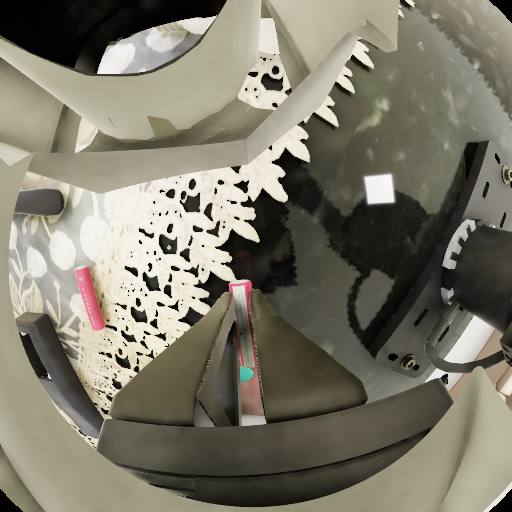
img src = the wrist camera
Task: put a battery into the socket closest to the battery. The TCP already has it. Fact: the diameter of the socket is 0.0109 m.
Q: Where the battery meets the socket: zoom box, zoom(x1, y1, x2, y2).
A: zoom(200, 280, 300, 380)
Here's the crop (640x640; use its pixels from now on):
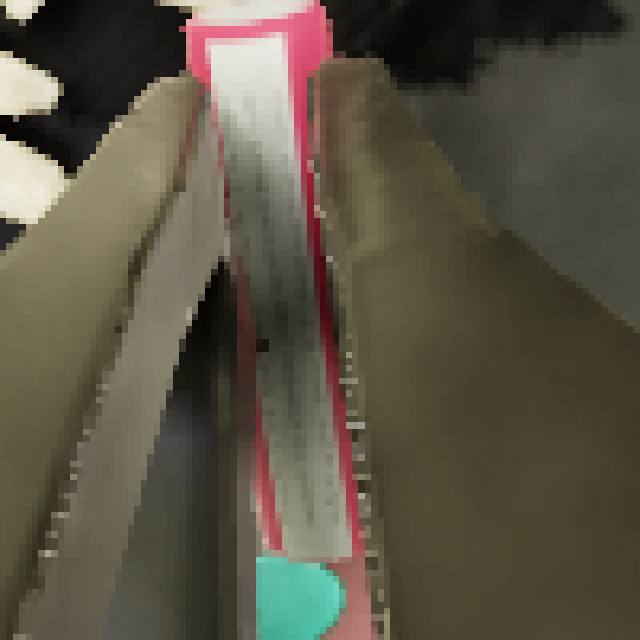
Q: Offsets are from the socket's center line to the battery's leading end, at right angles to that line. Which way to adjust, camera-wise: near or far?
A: Near.
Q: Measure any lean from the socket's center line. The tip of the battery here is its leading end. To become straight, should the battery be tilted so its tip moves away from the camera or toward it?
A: It should be tilted so its tip moves away from the camera.
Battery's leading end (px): [329, 546]
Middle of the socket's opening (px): [271, 602]
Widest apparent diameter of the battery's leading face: 126 px
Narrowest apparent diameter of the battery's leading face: 62 px
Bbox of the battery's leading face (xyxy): [266, 515, 391, 579]
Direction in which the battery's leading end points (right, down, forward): [0.12, 0.99, 0.08]
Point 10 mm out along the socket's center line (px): [254, 508]
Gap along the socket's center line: 1.8 mm
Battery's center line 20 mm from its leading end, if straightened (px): [299, 343]
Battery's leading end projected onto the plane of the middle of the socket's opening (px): [331, 562]
